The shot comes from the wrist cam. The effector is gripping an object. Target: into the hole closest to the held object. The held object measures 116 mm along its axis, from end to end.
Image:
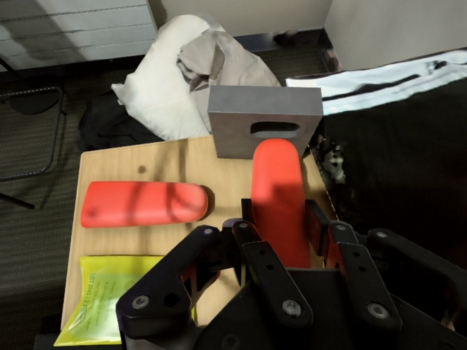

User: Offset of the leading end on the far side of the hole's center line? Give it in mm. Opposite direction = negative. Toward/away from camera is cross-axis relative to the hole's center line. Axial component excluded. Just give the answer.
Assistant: 1.7
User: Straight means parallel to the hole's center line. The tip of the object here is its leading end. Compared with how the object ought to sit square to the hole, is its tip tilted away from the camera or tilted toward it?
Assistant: Toward it
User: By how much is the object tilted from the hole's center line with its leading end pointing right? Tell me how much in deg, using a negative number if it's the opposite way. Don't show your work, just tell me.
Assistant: -1.2
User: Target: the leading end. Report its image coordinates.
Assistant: (274, 140)
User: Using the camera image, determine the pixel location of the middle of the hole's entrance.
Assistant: (274, 130)
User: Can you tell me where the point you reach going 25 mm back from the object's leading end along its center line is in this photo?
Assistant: (275, 171)
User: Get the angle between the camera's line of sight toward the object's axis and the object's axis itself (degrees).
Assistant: 67.5
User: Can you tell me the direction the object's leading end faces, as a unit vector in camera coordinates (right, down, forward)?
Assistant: [0.01, -0.97, 0.25]
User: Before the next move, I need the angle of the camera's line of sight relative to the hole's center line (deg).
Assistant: 56.5
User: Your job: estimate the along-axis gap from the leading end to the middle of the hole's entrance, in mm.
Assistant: 8.7
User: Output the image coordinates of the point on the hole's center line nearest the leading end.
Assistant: (274, 139)
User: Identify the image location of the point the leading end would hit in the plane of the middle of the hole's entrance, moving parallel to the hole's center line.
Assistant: (274, 131)
